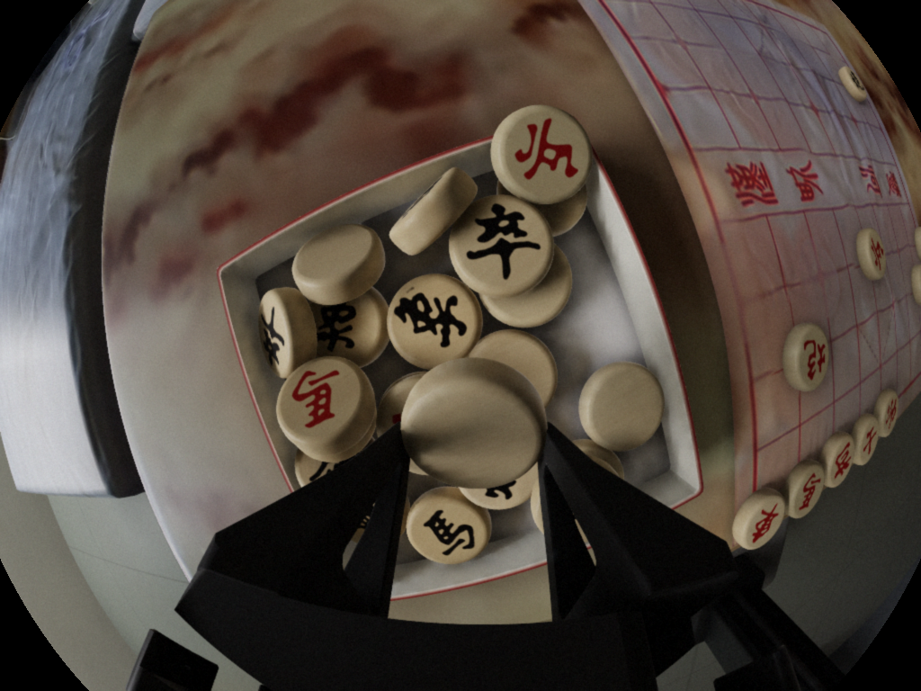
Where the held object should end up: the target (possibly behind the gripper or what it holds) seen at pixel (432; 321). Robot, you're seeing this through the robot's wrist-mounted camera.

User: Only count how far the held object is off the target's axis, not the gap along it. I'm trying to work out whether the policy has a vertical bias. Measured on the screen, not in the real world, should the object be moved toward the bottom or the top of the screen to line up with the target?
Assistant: Top

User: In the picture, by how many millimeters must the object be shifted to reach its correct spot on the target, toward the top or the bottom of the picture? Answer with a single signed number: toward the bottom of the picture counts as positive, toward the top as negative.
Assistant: -32.1 mm

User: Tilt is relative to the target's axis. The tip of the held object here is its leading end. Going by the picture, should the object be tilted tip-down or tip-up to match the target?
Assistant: tip-down

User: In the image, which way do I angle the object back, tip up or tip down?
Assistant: Tip down

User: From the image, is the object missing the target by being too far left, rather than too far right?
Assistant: No

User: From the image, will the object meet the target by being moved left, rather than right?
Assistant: Yes

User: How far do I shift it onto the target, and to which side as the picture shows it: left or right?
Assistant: 20.9 mm to the left
